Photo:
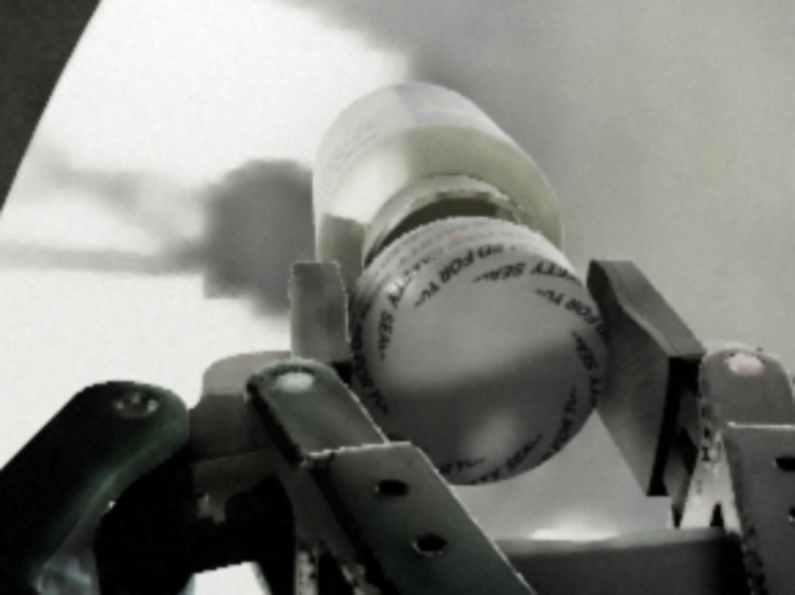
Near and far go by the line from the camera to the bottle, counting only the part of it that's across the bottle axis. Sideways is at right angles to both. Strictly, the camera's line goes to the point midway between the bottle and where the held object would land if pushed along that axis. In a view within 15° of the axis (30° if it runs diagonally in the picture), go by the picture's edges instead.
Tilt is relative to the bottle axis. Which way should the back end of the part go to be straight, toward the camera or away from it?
Toward the camera, by 4°.

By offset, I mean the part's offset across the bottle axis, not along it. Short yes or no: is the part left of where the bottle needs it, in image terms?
Yes

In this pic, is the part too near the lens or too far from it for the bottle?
Too far
